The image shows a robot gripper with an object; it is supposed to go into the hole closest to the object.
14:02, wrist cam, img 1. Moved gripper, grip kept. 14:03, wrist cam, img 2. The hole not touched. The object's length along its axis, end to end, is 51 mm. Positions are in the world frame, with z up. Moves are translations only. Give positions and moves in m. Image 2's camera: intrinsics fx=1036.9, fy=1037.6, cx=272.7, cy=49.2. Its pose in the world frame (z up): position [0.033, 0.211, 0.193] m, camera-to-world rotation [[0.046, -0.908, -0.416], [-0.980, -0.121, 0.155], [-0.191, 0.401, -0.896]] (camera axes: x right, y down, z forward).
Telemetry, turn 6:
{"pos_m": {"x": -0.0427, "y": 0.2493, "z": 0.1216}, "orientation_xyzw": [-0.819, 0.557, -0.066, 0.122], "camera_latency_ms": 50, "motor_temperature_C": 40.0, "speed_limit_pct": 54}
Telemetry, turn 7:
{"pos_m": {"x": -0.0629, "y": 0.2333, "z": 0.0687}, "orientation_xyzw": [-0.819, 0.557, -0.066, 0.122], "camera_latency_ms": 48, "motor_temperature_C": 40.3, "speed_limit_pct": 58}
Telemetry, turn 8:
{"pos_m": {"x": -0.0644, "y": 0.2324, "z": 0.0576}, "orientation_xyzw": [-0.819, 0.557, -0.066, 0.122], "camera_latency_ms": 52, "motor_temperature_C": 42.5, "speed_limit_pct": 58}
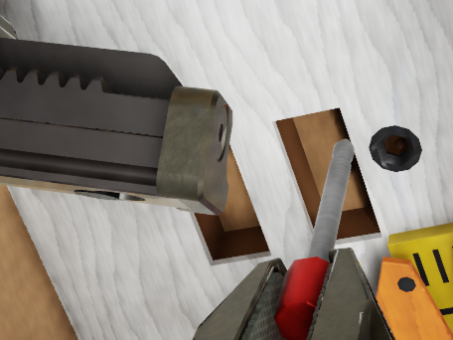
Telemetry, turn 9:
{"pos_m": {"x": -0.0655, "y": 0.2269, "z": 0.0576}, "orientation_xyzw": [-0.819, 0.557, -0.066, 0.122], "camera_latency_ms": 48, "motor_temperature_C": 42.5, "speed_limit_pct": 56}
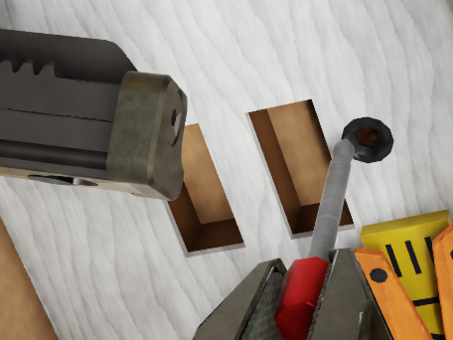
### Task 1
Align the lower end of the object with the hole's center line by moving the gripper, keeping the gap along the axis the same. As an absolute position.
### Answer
{"x": -0.0660, "y": 0.2230, "z": 0.0576}

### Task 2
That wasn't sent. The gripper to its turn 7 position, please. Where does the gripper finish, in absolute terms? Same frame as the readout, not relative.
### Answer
{"x": -0.0629, "y": 0.2333, "z": 0.0687}

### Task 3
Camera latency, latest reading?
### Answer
48 ms
